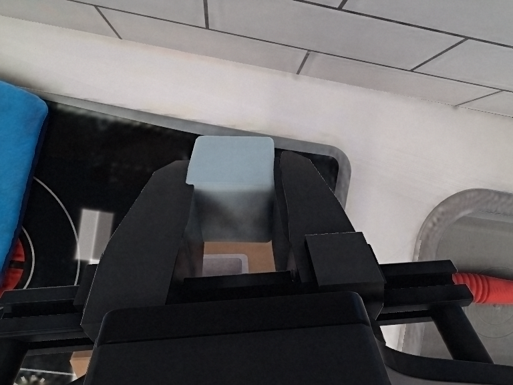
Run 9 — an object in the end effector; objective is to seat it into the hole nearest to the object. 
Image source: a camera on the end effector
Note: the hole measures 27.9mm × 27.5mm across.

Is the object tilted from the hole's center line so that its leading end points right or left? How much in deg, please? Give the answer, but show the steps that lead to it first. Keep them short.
Leading end at [235, 215]
20 mm back along its center line: [232, 169]
If it were straight, that would be at [236, 161]
The difference has a component of 4.3 px left
At about 3.36 px/mm, that's 4.3 / 3.36 = 1.3 mm
Its tail end leans asin(1.3 / 20) = 4° that way, so its leading end points right
Final answer: right, 4°
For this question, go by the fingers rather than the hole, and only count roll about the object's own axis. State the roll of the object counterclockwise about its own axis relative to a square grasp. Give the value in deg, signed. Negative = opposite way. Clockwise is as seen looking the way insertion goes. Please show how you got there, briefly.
Across its leading end, its midline runs from [199, 215] to [271, 216]
Square in the fingers, that would run from [199, 218] to [271, 213]
So it's rolled about 6° clockwise
Final answer: -6
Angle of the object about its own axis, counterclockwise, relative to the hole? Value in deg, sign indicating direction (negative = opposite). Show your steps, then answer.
Across its leading end, its midline runs from [199, 215] to [271, 216]
Matched to the hole, that would run from [199, 217] to [271, 213]
So it's rolled about 5° clockwise
Final answer: -5
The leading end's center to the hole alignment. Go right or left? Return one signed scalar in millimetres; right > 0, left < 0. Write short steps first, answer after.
Leading end at [235, 215], hole at [206, 283]
Gap along the axis ≈ 31.4 mm
Pushed straight in, it lands at [234, 282]
Its miss has a component of 28.2 px right
Scale that way ≈ 2.62 px/mm
Offset = 28.2 / 2.62 = 10.8 mm
Final answer: -10.8
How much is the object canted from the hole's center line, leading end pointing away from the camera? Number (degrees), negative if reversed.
12
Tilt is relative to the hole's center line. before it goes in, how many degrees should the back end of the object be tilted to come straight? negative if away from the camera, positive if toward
-12°
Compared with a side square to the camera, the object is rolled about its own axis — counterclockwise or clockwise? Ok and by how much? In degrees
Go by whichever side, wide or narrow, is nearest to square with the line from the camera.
clockwise, 7°
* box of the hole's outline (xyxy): [163, 257, 244, 315]
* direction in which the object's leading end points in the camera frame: [0.00, 0.72, 0.69]
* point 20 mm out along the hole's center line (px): [204, 243]
